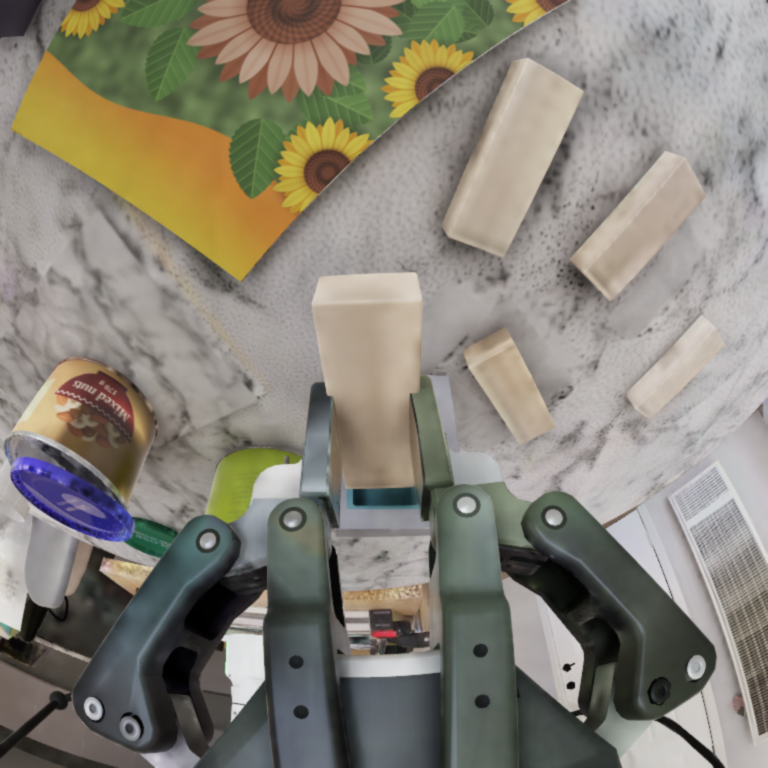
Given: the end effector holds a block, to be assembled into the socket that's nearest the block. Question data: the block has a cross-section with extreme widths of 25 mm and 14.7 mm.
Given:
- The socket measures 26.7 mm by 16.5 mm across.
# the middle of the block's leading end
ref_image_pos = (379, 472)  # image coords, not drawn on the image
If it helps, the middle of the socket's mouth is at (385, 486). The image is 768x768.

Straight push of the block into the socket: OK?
Not yet. Swing the block's back end 11° to the right and 12° nearer to the camera, pivoting on its leading end. Move the block 4 mm to the right and 2 mm further from the camera. Then slide it straight in.
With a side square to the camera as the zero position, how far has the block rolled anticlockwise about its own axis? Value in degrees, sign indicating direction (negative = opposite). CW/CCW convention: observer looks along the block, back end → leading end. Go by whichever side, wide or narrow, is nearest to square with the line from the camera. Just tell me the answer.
-3
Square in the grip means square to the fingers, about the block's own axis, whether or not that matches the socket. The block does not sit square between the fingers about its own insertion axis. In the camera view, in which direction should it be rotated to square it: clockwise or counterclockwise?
Counterclockwise
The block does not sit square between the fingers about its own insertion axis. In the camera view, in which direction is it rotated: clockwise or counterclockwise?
Clockwise
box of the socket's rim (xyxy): [353, 468, 417, 505]
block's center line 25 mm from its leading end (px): (376, 428)
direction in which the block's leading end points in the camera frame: [0.03, 0.74, 0.67]
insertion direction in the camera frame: [-0.11, 0.55, 0.83]
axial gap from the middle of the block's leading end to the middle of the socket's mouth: 18 mm
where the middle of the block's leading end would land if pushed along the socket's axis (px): (375, 487)
